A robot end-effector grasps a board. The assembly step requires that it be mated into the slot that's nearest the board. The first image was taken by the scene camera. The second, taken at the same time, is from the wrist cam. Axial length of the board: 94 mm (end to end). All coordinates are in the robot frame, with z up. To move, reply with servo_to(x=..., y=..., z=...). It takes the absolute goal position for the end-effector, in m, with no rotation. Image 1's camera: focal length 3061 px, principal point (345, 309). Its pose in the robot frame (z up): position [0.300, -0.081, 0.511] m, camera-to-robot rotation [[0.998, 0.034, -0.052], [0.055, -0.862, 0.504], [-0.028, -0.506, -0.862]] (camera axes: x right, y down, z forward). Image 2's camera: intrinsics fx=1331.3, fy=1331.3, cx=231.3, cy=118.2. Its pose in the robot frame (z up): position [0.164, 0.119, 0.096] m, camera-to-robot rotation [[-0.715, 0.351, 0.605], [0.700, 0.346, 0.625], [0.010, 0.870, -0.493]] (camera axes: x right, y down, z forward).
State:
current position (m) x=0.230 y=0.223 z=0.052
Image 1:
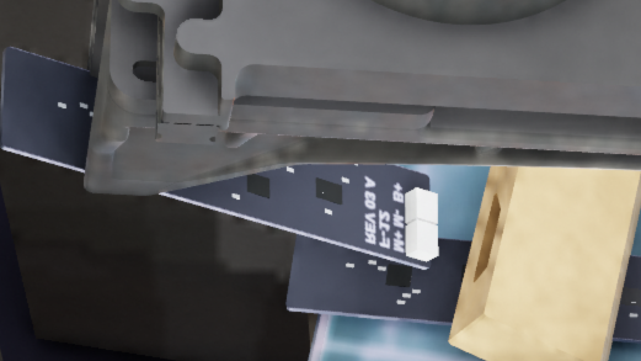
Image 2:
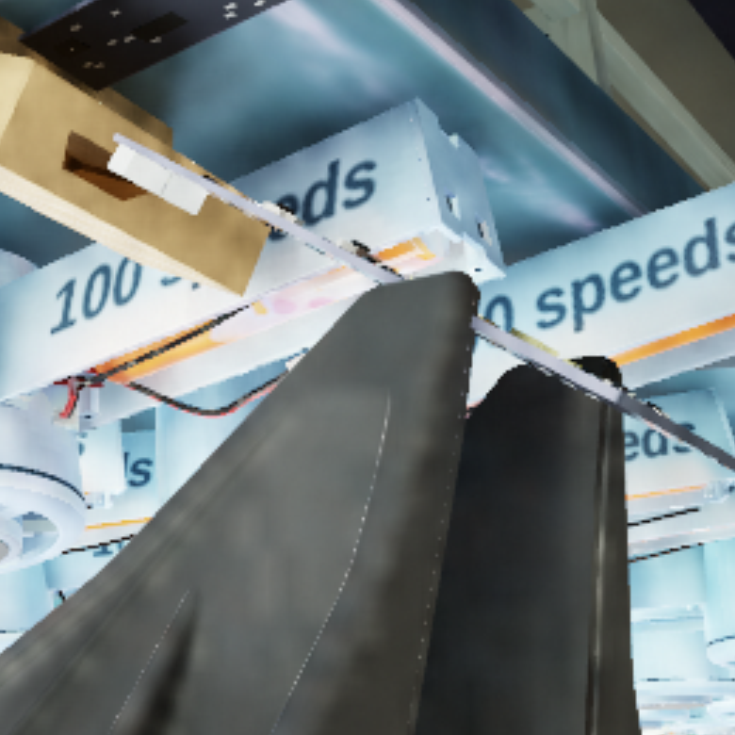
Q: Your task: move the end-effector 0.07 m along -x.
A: servo_to(x=0.160, y=0.223, z=0.052)
